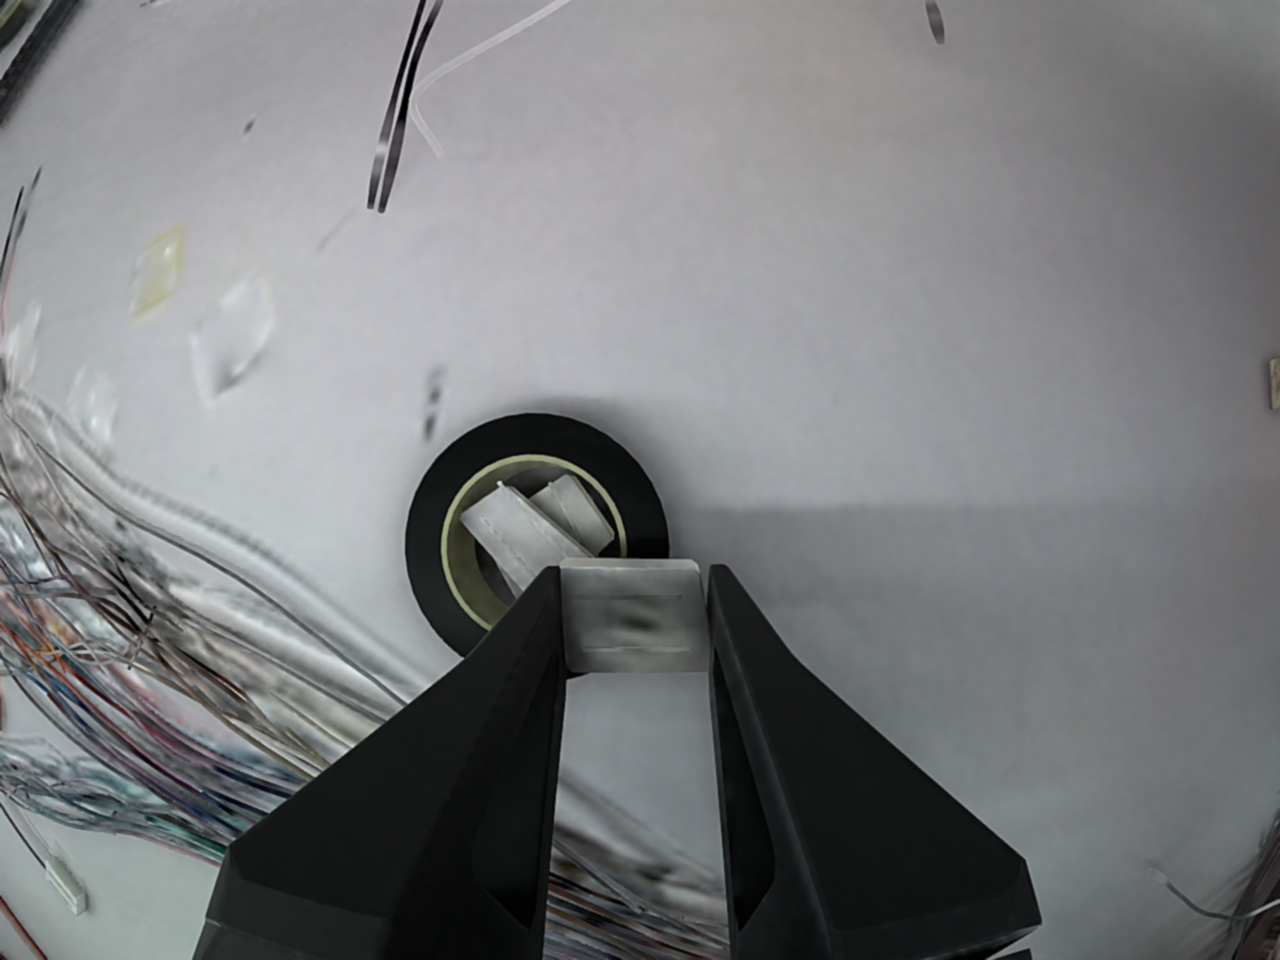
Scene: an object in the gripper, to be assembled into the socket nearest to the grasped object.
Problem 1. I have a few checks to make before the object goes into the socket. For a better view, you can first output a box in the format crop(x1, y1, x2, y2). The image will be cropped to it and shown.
crop(230, 310, 880, 960)
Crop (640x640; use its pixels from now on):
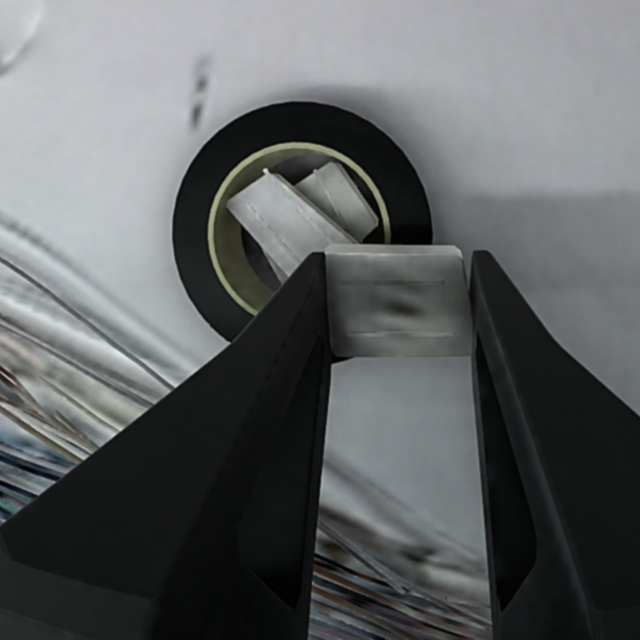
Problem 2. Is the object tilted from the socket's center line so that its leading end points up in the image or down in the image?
up
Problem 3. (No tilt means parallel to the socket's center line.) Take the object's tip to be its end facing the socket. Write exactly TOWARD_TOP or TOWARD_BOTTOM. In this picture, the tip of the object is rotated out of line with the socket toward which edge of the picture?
TOWARD_TOP
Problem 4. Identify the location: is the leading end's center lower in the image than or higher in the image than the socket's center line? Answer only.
lower
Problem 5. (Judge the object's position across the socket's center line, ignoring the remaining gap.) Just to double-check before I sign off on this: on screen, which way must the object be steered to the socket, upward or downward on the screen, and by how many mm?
Upward, 10.6 mm
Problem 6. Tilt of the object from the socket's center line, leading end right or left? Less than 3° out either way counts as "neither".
neither
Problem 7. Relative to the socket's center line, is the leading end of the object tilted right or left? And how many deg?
0°
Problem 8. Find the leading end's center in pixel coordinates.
x=401, y=293
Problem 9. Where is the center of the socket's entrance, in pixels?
x=296, y=236
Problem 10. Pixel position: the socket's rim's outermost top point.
x=296, y=147
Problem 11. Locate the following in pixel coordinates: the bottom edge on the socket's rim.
x=297, y=323
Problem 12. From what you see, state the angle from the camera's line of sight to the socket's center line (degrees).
12°
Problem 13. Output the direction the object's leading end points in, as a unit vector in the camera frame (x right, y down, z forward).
[0.03, -0.07, 1.00]
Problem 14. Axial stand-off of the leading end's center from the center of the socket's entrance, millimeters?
Hard to tell from nearly end-on: probably 2 to 16 mm. A look from the side would settle it.
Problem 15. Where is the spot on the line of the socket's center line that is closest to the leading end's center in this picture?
x=289, y=239
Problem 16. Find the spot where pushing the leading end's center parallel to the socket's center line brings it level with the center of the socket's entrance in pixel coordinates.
x=402, y=288
